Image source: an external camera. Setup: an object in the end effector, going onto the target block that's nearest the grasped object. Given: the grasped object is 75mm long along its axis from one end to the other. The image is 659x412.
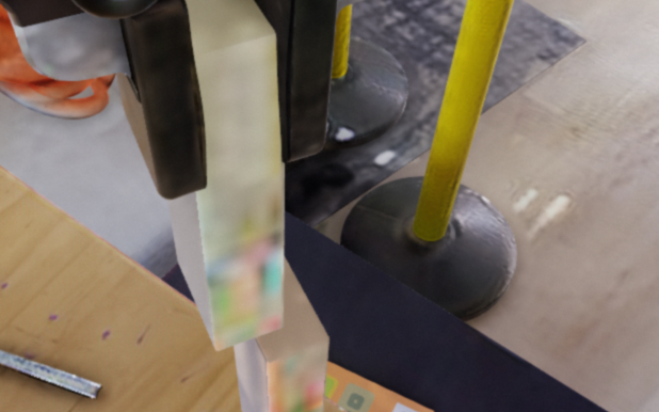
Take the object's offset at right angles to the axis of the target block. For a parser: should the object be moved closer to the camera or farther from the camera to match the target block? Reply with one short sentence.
It should be moved farther from the camera.
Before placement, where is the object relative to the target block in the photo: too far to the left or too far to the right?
It's too far to the left.
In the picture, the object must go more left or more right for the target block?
More right
